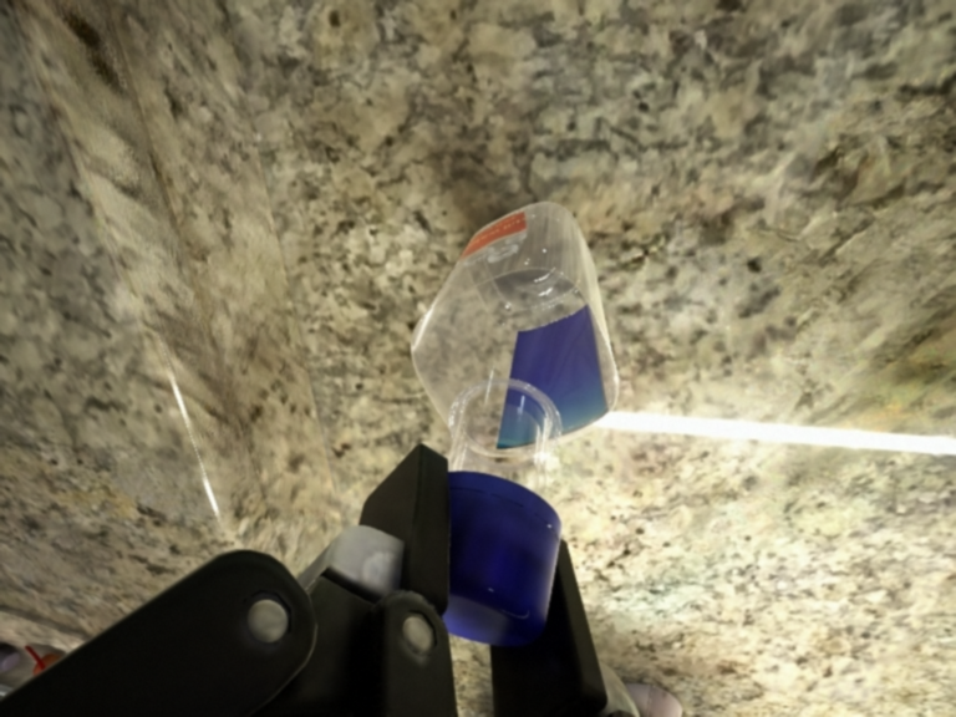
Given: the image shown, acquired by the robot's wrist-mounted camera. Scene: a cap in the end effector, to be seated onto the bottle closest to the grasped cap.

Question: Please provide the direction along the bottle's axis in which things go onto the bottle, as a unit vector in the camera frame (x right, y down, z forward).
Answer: [0.15, -0.47, 0.87]

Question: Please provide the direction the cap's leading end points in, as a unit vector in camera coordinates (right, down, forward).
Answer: [0.27, -0.69, 0.68]

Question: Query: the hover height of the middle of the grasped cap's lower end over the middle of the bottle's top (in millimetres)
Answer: 15

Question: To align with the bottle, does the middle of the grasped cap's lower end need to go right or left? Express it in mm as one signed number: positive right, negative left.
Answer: 0

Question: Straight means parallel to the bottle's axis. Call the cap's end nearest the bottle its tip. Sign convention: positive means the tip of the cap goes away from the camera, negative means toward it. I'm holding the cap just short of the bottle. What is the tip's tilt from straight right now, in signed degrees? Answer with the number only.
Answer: -17

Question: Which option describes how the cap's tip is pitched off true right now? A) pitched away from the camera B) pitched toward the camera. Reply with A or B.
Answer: B

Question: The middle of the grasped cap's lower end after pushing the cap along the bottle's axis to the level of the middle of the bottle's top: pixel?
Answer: [497, 466]

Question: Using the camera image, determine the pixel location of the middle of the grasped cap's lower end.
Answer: [490, 511]

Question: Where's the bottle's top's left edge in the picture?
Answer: [444, 467]

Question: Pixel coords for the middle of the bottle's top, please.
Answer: [495, 477]

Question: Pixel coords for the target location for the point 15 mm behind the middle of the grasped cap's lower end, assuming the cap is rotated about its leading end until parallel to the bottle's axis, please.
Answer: [479, 571]

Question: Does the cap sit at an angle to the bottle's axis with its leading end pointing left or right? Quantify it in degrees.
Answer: 5 degrees right

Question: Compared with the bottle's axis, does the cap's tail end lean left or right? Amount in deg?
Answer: 5 degrees left

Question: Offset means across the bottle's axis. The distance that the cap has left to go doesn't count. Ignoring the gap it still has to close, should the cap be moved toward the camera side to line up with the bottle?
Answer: No

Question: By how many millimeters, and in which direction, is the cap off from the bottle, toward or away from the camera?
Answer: 4 mm toward the camera

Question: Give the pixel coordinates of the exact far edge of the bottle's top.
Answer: [488, 513]
